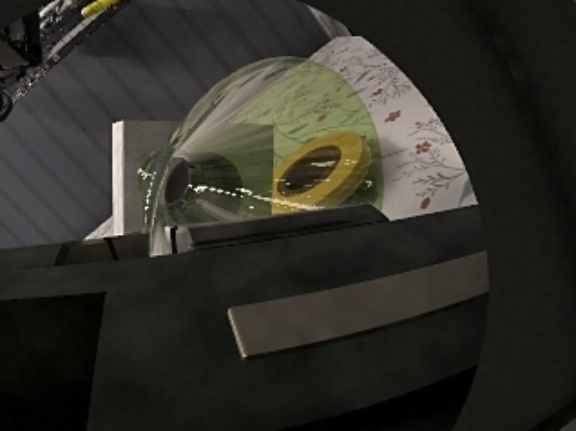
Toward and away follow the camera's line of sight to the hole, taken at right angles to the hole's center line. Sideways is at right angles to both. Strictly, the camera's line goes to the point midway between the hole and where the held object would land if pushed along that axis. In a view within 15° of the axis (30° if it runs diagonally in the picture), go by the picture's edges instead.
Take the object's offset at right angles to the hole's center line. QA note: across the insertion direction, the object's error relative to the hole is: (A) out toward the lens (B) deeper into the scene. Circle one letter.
A
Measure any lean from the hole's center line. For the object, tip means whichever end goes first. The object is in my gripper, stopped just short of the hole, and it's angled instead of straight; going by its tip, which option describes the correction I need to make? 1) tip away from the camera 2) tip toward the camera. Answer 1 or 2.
1
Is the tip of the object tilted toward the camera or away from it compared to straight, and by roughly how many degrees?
Toward the camera, 14°
